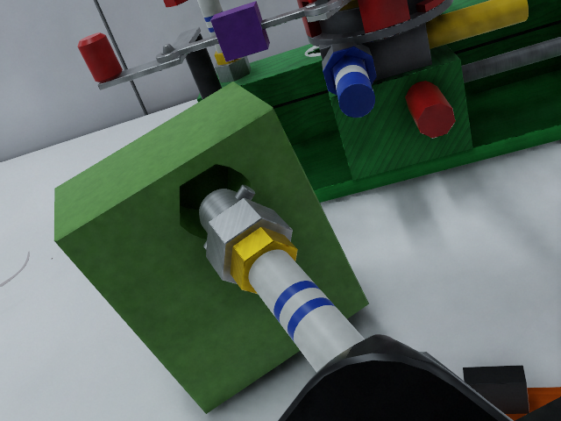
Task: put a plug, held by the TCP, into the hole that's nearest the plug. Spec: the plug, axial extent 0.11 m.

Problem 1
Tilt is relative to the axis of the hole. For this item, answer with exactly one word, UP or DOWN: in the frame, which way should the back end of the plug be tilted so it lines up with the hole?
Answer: UP

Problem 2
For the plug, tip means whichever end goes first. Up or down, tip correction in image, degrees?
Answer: Down 9°

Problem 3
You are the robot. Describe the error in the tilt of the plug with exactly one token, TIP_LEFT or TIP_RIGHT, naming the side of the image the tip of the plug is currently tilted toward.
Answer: TIP_LEFT

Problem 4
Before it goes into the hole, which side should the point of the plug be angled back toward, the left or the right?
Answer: It should be angled back toward the right.

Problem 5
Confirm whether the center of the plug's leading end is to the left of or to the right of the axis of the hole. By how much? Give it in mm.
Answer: Right, 0.3 mm

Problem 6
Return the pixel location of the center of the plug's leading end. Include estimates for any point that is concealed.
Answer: x=219, y=207

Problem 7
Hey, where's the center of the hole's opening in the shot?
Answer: x=215, y=203

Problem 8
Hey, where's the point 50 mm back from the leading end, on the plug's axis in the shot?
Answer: x=296, y=301

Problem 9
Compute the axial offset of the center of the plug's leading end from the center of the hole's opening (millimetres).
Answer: 3.2 mm

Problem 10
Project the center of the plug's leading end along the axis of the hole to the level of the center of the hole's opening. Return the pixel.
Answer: x=216, y=203
